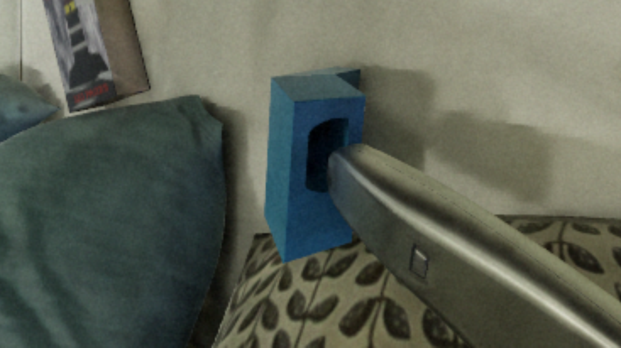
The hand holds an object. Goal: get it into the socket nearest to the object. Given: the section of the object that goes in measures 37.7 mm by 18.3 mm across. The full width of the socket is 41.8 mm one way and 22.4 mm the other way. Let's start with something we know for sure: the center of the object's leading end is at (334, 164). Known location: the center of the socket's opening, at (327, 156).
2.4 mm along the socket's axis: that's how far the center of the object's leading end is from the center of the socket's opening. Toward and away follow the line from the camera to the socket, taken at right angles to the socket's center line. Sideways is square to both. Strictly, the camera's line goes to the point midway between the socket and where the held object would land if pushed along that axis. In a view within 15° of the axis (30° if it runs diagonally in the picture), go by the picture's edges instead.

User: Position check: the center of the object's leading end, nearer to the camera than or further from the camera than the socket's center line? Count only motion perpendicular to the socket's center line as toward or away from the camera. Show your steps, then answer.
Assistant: Leading end at (334, 164), socket at (327, 156)
Gap along the axis ≈ 2.4 mm
Pushed straight in, it lands at (332, 162)
Its miss has a component of 7.7 px further from the camera
Scale that way ≈ 1.53 px/mm
Offset = 7.7 / 1.53 = 5.0 mm
Answer: Further
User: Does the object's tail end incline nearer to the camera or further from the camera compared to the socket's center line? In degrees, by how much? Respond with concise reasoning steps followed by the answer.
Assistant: If it were straight, the object would be seen about 38° from end-on
It's seen about 48° from end-on
Its tail end leans 48 - 38 = 10° further from the camera, so its leading end points nearer to the camera
Answer: Further, 10°
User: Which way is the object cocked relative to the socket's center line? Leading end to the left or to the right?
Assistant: Left
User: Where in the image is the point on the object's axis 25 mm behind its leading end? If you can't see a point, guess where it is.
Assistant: (364, 189)
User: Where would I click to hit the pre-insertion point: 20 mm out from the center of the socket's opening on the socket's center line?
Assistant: (343, 175)
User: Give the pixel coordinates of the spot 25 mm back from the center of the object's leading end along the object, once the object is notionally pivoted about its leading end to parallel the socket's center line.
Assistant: (355, 189)
